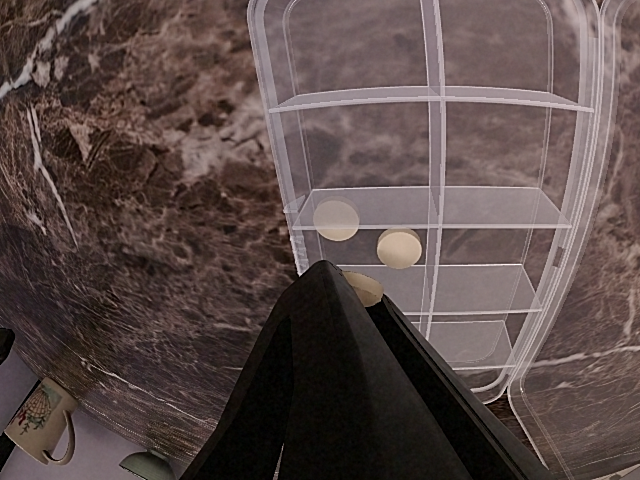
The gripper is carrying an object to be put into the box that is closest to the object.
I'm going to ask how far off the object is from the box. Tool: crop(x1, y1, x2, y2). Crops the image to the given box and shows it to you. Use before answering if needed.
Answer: crop(190, 130, 520, 460)
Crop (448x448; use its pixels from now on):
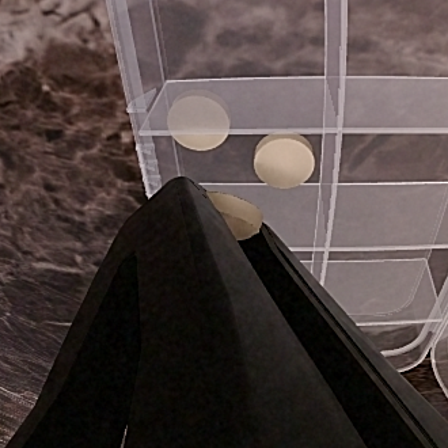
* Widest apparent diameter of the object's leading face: 77 px
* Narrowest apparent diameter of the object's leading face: 29 px
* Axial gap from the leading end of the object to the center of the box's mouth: 4.4 mm
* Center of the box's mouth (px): [240, 197]
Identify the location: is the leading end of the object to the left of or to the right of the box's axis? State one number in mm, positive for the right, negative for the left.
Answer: -2.0
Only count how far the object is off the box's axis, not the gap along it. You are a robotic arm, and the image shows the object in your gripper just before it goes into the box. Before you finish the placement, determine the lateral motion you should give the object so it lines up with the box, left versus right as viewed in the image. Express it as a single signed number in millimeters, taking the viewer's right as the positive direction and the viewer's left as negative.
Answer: +2.0 mm
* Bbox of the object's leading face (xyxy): [189, 182, 264, 216]
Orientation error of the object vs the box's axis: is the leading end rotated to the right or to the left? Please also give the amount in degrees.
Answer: 5.9° right
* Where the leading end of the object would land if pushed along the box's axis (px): [229, 183]
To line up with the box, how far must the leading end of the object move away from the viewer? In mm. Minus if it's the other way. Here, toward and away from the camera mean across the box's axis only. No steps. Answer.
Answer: +2.7
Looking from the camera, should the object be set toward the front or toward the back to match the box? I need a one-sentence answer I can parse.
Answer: It should be set toward the back.
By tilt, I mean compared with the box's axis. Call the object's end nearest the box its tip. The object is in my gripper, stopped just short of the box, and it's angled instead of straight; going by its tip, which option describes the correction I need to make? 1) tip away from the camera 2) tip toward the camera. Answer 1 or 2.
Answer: 1
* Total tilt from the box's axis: 27.3°
